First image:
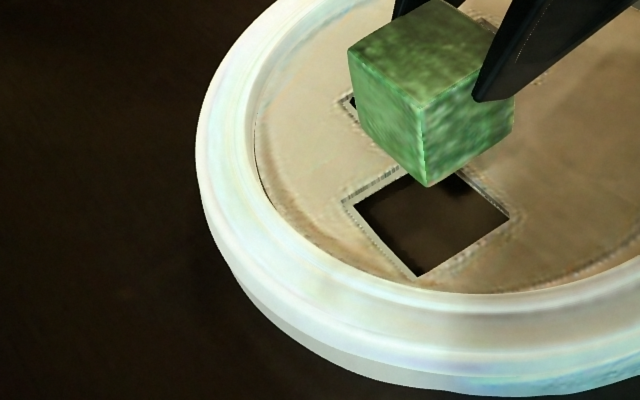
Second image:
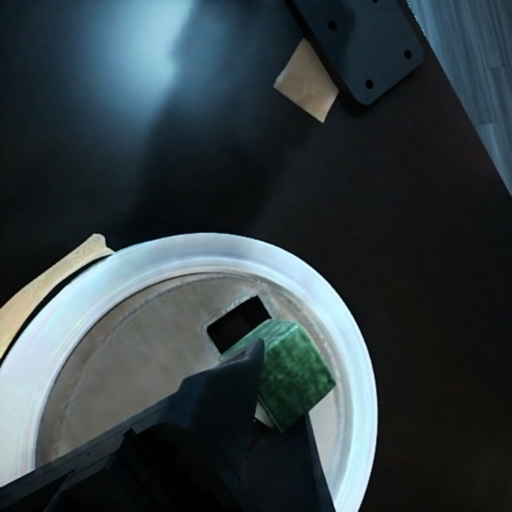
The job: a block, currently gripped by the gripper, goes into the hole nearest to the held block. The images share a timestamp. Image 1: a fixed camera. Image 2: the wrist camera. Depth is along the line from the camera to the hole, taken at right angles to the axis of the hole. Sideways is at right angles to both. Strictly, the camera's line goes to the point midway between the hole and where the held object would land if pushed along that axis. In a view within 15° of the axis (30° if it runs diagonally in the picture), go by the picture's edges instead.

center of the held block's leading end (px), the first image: (435, 131)
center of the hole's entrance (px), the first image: (423, 209)
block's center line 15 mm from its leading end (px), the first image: (431, 90)
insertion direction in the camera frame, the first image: [0.18, 0.63, 0.76]
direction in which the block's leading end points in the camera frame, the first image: [0.17, 0.61, 0.77]
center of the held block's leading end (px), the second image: (260, 365)
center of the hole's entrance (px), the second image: (252, 339)
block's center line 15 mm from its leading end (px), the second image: (275, 371)
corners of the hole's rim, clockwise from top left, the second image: (204, 328), (261, 287), (297, 349), (243, 392)
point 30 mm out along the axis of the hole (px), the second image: (280, 347)
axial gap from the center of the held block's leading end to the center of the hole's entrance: 22.0 mm
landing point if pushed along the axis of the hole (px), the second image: (241, 357)
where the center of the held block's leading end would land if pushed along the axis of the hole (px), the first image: (440, 184)
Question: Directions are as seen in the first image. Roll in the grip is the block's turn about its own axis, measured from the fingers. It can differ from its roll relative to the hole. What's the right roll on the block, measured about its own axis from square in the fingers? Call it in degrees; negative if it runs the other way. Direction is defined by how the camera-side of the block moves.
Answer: 0
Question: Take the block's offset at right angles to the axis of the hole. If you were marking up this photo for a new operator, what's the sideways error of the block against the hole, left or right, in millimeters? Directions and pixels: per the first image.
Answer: Right, 5.6 mm
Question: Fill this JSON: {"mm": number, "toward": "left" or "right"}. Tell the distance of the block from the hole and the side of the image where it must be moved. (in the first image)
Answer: {"mm": 5.6, "toward": "left"}
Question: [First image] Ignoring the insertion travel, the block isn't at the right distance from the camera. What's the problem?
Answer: It's too far from the camera.
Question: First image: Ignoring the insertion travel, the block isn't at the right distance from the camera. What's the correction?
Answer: Bring it closer to the camera.
